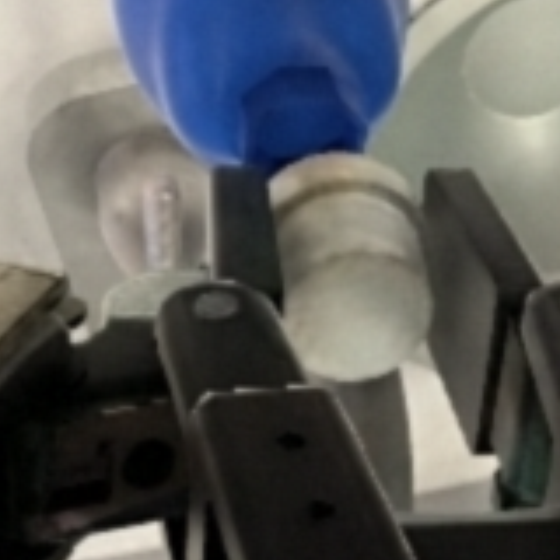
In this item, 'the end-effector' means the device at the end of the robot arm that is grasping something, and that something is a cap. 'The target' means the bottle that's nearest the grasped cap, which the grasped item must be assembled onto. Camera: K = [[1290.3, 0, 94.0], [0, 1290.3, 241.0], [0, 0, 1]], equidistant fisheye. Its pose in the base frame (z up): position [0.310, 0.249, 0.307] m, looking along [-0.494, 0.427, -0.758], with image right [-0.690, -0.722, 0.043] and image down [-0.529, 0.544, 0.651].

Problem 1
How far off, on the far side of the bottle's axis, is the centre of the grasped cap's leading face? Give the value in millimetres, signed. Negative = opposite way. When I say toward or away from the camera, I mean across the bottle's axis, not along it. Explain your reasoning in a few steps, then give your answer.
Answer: Leading end at (333, 232), bottle at (306, 147)
Gap along the axis ≈ 19.5 mm
Pushed straight on, it lands at (309, 148)
Its miss has a component of 2.1 px away from the camera
Scale that way ≈ 5.23 px/mm
Offset = 2.1 / 5.23 = 0.4 mm
So: 0.4

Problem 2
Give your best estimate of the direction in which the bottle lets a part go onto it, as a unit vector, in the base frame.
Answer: [0.00, 0.00, -1.00]

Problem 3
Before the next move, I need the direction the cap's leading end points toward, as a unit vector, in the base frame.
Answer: [-0.23, 0.10, -0.97]

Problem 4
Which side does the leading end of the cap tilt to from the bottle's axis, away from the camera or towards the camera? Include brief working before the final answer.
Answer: If it were straight, the cap would be seen about 42° from end-on
It's seen about 27° from end-on
Its rear end leans 42 - 27 = 15° towards the camera, so its leading end points away from the camera
So: away

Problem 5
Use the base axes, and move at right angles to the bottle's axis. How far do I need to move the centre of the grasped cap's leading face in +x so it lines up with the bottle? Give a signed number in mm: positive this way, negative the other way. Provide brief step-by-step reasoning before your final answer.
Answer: Move right ≈ -0.5 mm, along [-0.42, -0.91, 0.00]
Move away from the camera ≈ -0.4 mm, along [-0.91, 0.42, 0.00]
x: -0.5 × -0.42 + -0.4 × -0.91 = 0.6 mm
So: 0.6

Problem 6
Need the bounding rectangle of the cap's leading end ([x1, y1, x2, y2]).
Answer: [244, 150, 421, 310]

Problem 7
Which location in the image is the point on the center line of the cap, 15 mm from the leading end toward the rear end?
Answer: (347, 284)

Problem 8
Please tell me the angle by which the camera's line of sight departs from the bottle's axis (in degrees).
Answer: 38

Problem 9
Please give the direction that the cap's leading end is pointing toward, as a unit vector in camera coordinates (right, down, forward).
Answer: [0.04, -0.45, 0.89]
